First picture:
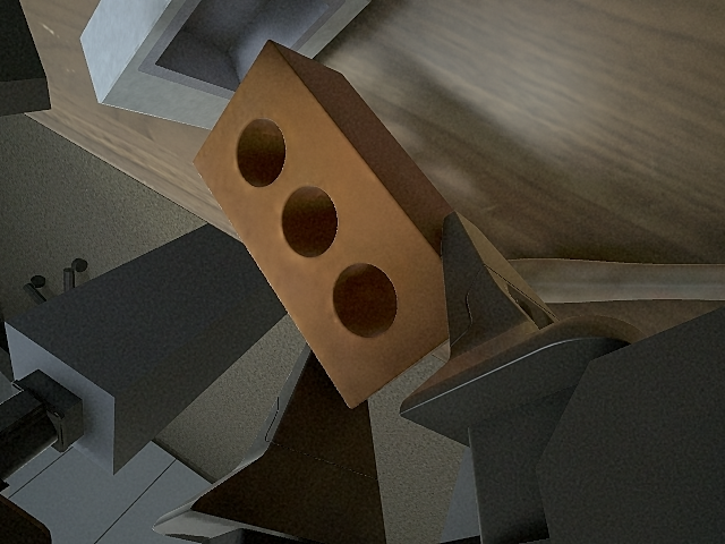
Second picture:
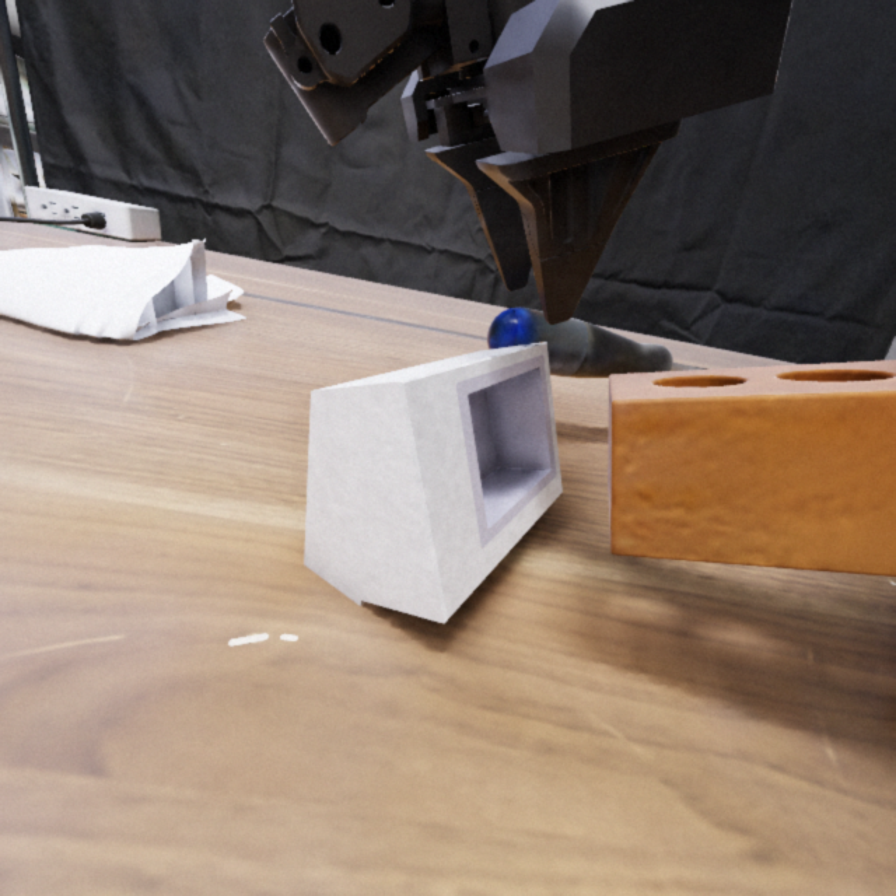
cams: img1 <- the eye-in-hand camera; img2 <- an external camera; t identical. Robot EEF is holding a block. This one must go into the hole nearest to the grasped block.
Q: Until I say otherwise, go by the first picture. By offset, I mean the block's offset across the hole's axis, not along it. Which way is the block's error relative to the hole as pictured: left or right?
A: Left
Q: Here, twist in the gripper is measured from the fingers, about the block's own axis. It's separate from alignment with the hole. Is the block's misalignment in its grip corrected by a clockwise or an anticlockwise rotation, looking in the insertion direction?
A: Anticlockwise
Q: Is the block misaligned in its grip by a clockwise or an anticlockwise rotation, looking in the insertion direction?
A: Clockwise
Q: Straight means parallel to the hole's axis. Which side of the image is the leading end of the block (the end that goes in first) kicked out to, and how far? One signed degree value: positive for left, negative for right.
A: 14°
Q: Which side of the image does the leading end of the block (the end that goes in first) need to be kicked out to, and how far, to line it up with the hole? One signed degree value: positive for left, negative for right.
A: -14°
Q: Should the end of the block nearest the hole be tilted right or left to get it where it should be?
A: right
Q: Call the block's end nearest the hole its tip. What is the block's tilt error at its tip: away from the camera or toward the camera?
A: The tip is off by 6° away from the camera.
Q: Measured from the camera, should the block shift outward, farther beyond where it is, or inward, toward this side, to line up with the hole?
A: Inward
